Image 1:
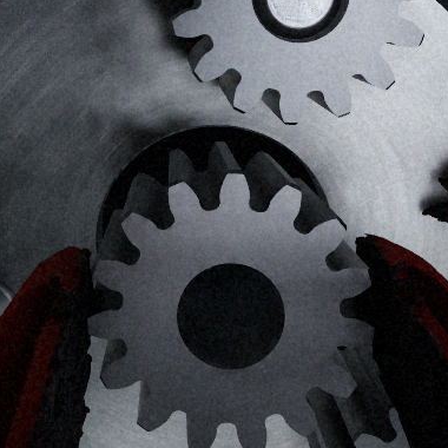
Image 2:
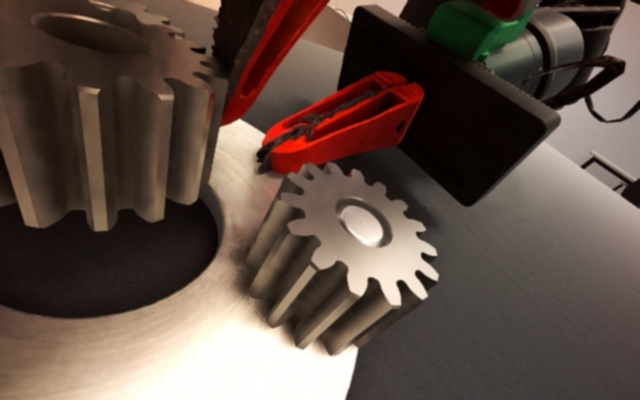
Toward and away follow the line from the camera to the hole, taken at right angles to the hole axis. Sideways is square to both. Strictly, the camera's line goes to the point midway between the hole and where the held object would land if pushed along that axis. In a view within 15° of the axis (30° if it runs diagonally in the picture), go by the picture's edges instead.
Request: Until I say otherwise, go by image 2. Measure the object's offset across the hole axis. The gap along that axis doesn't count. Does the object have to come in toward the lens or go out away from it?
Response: in

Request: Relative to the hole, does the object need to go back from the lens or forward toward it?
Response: Forward toward the lens, 3.7 mm.

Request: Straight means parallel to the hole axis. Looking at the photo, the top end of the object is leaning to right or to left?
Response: left

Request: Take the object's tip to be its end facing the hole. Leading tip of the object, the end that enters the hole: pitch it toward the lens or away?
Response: Away

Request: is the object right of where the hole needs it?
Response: no

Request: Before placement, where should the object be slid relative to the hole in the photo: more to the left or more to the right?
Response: It should be slid more to the right.
